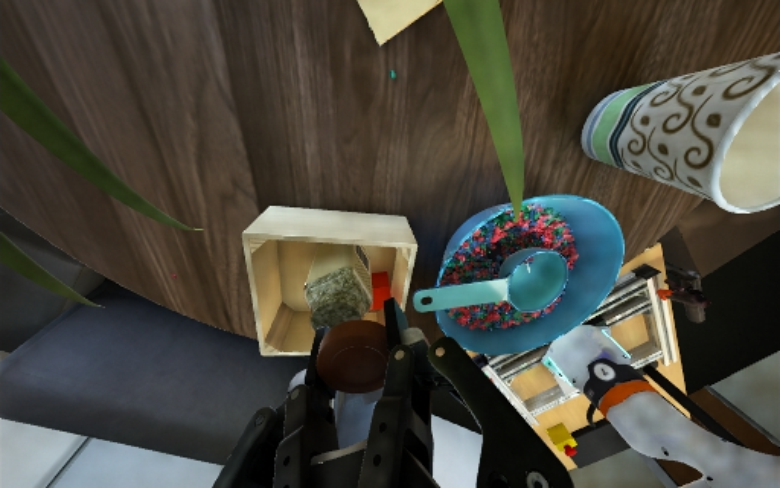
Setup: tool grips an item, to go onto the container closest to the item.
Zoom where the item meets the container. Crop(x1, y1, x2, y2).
crop(270, 240, 460, 430)
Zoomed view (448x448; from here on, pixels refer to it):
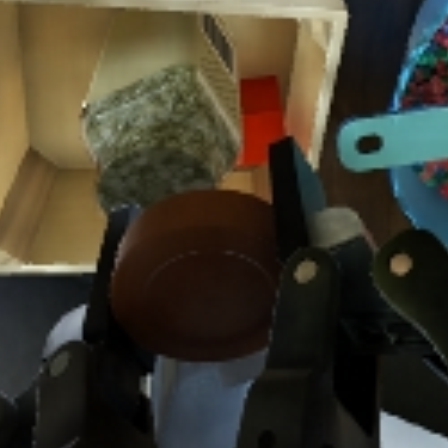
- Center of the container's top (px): (157, 196)
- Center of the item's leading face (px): (211, 259)
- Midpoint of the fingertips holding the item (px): (218, 190)
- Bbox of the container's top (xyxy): [92, 147, 220, 241]
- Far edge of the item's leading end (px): (205, 322)
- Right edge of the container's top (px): (221, 197)
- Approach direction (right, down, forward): [-0.10, -0.46, 0.88]
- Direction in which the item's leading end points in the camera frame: [-0.07, -0.41, 0.91]
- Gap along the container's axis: 2.79 cm

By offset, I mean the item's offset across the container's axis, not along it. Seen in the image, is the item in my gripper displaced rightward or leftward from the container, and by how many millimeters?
Rightward, 15.2 mm

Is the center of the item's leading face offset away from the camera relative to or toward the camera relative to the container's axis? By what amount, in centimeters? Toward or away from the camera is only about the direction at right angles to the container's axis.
Toward, 0.77 cm
